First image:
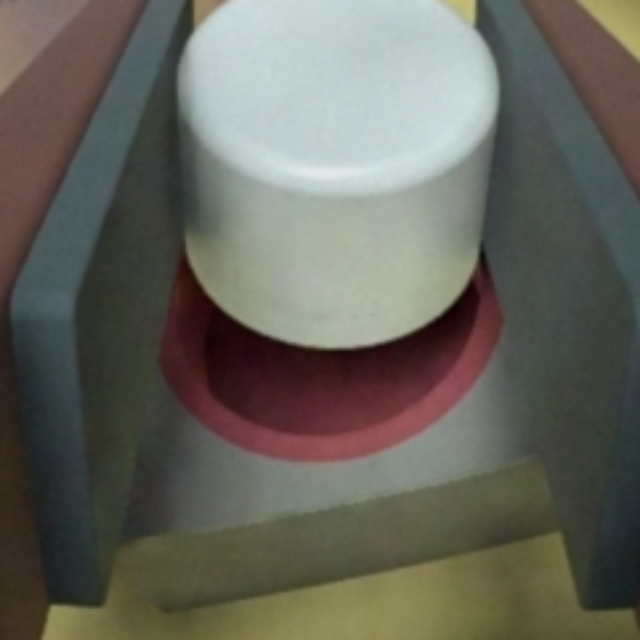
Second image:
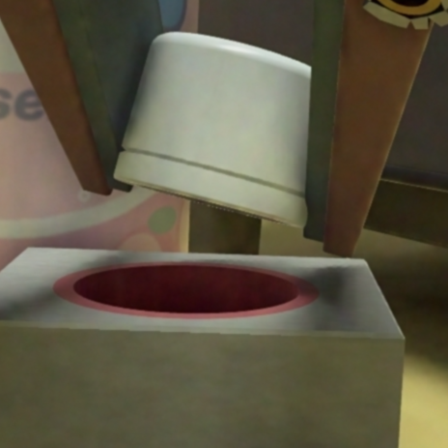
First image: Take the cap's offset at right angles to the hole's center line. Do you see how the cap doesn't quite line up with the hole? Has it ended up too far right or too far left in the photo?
It's ended up too far right.
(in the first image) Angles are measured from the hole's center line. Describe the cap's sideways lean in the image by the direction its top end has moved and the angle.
Right, 14°
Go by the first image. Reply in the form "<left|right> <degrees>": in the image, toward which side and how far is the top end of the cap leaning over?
right 14
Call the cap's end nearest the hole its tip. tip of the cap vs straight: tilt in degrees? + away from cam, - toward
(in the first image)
-8°
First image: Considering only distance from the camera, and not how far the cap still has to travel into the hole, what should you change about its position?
Move it farther from the camera
